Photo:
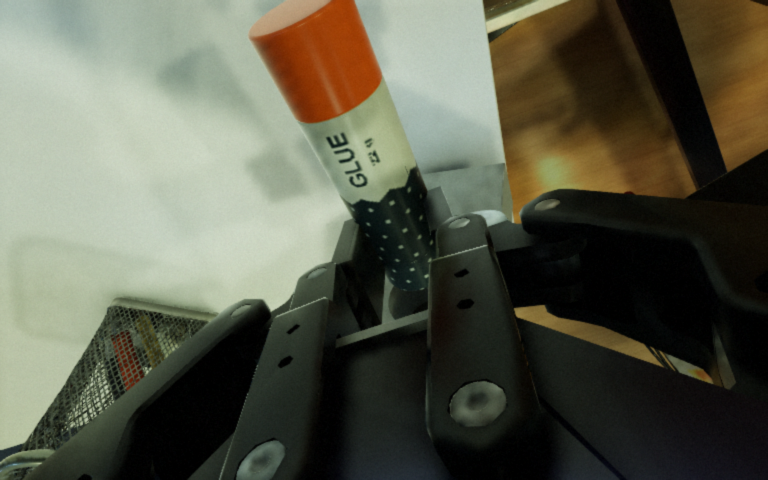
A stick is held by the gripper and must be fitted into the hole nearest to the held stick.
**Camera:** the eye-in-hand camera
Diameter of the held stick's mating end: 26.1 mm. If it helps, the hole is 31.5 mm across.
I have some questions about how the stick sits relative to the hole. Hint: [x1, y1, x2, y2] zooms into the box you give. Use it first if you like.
[250, 80, 650, 480]
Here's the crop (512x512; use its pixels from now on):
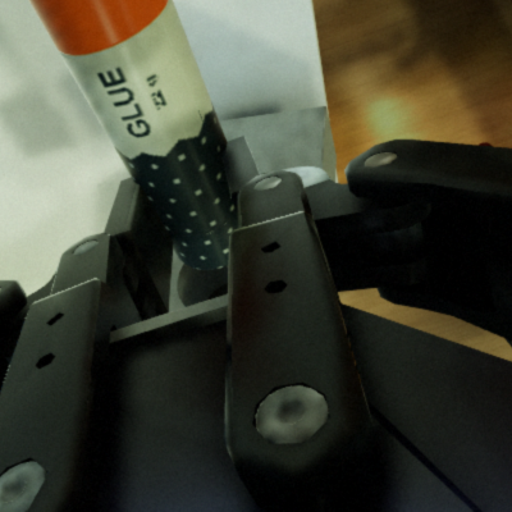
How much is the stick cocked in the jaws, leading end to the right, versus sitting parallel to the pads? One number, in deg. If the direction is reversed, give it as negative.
1
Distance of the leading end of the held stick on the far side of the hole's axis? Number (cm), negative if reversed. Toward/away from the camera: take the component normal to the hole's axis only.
-0.5
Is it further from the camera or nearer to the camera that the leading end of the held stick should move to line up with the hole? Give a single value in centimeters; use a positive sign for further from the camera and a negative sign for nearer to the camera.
0.5
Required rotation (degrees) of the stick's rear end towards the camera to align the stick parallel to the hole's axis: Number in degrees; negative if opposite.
1
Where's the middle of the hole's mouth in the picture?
[221, 276]
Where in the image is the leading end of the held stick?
[215, 235]
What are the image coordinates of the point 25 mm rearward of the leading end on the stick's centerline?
[186, 177]
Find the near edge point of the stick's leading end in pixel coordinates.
[231, 265]
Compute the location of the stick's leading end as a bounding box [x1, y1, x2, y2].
[175, 202, 258, 270]
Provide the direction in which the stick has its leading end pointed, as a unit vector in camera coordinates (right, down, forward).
[0.36, 0.65, 0.66]
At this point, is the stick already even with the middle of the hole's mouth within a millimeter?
No
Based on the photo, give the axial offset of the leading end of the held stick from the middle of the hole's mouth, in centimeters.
2.4
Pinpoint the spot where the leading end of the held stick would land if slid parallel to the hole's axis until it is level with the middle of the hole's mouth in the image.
[237, 280]
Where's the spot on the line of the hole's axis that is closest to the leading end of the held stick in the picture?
[198, 231]
